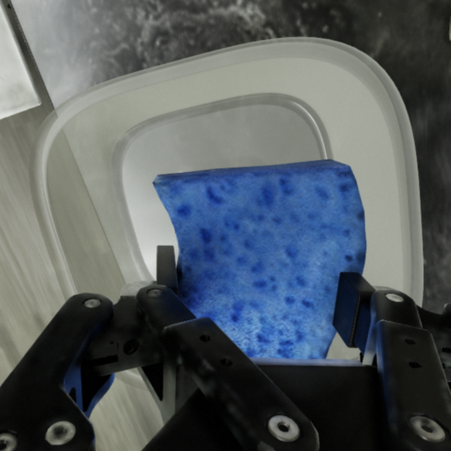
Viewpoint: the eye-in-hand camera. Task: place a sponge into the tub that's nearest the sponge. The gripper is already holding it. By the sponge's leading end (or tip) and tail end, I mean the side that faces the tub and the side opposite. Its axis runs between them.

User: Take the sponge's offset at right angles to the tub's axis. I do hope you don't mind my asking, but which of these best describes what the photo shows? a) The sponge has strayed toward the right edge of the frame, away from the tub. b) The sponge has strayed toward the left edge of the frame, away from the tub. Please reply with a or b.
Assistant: a

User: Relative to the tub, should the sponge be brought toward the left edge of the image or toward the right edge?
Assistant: It should be brought toward the left edge.

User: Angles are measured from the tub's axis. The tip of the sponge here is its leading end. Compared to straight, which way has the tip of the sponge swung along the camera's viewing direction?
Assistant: Away from the camera

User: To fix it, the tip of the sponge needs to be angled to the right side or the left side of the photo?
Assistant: It needs to be angled to the right side.

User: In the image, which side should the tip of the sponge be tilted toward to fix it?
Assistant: Right

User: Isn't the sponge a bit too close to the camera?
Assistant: No

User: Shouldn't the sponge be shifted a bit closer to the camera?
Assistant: Yes

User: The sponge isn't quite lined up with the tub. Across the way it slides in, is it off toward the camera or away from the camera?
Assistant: away
